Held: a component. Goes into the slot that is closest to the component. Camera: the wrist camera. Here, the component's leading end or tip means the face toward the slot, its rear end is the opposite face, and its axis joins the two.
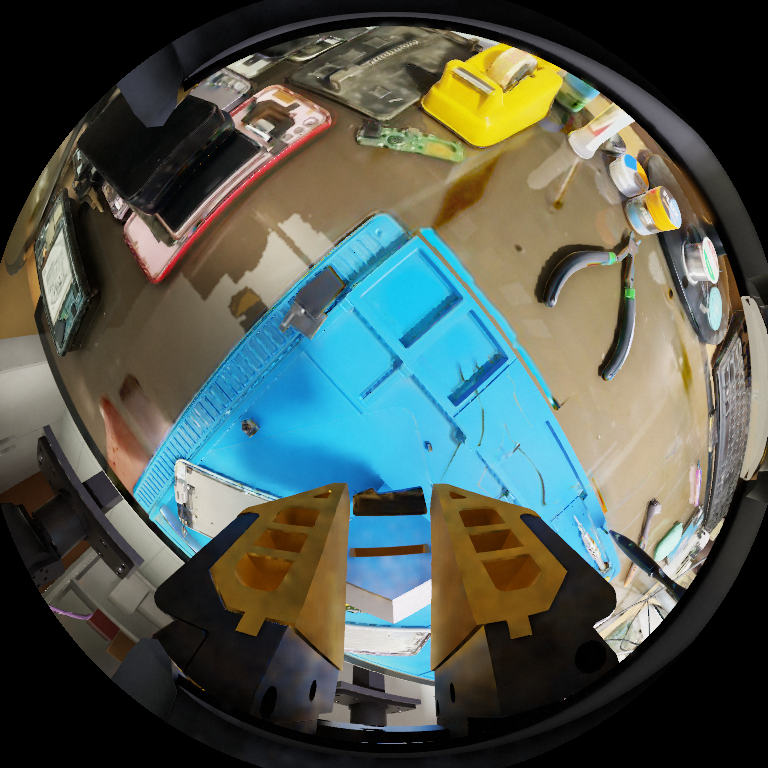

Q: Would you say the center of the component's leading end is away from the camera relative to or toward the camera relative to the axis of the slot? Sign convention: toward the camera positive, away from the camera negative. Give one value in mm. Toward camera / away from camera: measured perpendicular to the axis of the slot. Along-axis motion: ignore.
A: 5.1

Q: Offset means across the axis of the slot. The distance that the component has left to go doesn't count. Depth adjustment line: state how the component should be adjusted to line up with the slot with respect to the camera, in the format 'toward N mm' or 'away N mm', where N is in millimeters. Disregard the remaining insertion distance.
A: away 5.1 mm

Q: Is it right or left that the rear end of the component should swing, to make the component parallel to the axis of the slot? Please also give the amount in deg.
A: left, 1.0°

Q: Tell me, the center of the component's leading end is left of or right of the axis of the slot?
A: right

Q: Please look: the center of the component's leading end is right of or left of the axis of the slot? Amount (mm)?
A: right, 1.1 mm

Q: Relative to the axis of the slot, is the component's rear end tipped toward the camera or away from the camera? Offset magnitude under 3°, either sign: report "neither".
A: away

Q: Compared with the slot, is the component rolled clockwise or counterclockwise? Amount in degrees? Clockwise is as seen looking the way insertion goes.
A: clockwise, 3.0°
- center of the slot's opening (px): [389, 551]
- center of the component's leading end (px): [390, 514]
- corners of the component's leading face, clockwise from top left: [354, 513], [426, 512], [426, 514], [353, 516]
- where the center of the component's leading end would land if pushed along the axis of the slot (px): [392, 559]
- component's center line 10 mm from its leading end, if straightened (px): [389, 492]
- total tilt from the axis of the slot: 8.5°
